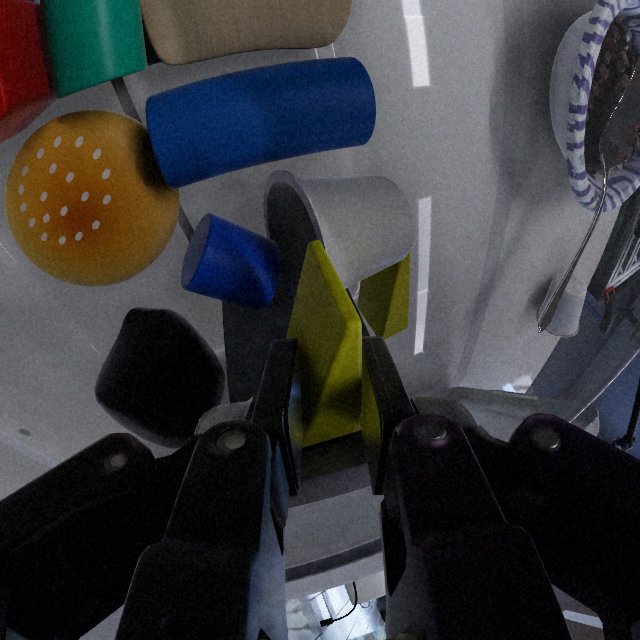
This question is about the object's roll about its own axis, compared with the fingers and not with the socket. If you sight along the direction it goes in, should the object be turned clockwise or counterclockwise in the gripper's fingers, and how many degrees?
Clockwise, 13 degrees
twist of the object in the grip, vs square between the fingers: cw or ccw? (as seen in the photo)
ccw
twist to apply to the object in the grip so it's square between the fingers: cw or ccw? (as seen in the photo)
cw
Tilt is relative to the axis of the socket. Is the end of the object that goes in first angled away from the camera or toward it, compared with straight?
toward
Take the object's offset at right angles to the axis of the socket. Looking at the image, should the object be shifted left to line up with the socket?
Yes
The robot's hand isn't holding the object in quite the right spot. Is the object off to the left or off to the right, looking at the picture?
It's off to the right.
